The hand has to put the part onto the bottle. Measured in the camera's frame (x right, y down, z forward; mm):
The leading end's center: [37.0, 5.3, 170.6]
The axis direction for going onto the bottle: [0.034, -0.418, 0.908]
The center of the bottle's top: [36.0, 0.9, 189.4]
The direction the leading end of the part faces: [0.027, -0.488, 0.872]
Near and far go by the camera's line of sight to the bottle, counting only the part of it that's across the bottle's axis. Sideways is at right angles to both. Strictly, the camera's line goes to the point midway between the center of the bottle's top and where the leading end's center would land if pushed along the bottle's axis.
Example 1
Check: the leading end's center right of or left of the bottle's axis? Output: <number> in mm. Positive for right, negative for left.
3.0

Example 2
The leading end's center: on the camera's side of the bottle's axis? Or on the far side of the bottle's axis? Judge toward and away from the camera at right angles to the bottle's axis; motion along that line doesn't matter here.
Camera's side

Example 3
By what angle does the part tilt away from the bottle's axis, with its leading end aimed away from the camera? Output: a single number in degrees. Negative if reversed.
-4
